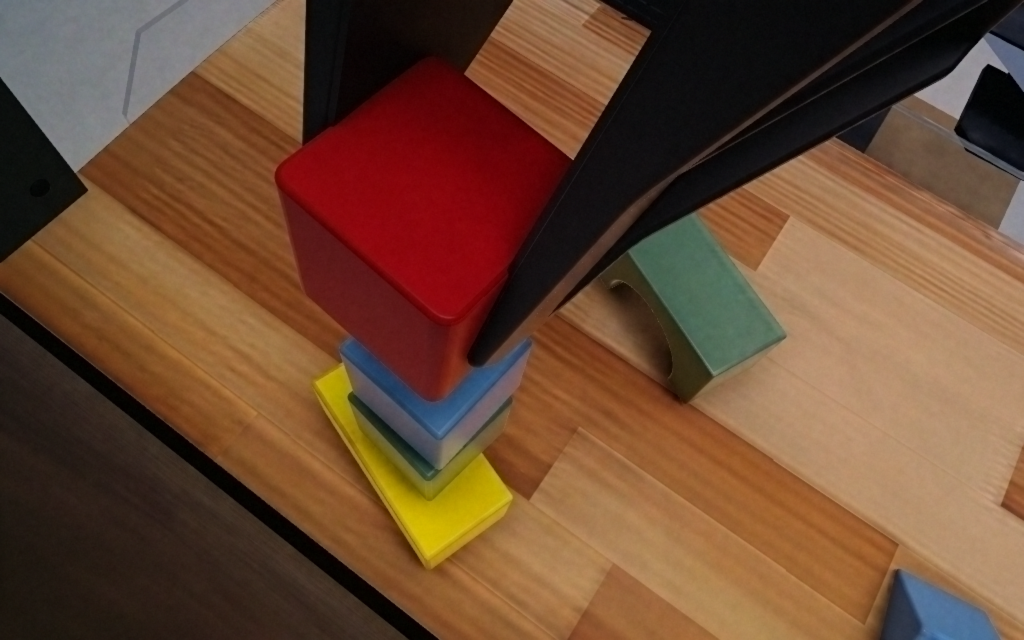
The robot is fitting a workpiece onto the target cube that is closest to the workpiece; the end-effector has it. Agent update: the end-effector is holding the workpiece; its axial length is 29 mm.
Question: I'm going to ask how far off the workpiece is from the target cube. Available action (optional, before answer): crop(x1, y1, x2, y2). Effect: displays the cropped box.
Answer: crop(100, 80, 570, 550)
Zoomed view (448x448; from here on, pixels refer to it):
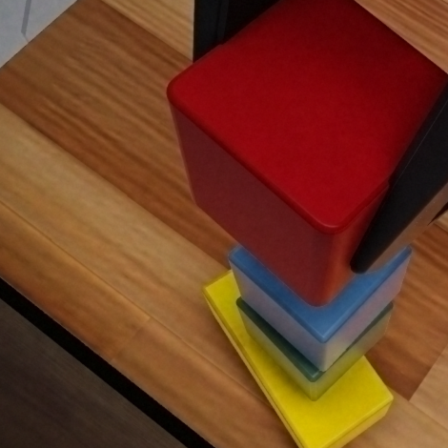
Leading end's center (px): (313, 195)
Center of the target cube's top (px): (321, 251)
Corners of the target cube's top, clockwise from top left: (224, 255), (318, 168), (414, 248), (324, 344)
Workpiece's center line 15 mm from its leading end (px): (318, 149)
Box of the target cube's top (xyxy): [224, 168, 414, 344]
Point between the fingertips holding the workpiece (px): (289, 207)
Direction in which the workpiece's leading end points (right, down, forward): [-0.16, 0.41, 0.90]
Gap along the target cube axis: 35.6 mm
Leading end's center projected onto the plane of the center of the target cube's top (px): (315, 270)

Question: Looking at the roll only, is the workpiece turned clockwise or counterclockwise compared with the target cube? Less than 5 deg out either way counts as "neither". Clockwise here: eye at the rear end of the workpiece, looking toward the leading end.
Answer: neither

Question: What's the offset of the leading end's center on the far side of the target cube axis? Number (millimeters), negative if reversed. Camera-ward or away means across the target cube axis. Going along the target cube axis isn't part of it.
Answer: -4.4

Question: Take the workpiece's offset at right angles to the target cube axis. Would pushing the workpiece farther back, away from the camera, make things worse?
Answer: No

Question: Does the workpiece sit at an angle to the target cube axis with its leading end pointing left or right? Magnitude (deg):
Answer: 4 deg left
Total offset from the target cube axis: 4.6 mm
